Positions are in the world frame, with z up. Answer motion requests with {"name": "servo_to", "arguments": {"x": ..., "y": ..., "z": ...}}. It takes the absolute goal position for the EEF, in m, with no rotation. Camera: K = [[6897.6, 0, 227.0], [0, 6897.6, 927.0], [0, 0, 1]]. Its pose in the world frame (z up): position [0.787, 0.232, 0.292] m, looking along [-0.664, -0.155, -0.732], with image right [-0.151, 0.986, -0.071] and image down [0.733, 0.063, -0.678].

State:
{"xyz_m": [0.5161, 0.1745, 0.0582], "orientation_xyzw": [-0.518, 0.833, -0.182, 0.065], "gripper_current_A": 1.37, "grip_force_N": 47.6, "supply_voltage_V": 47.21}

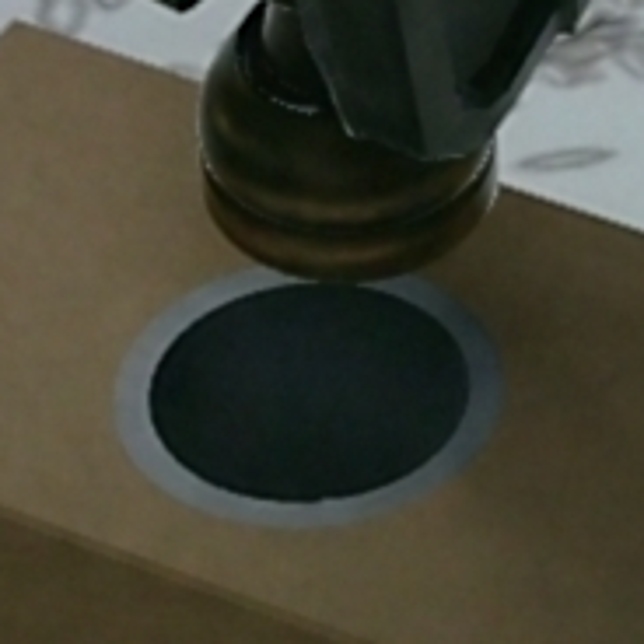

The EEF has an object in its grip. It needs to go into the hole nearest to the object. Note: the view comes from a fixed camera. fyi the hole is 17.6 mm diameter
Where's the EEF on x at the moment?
0.5161

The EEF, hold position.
{"name": "servo_to", "arguments": {"x": 0.5161, "y": 0.1745, "z": 0.0582}}

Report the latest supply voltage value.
47.21 V
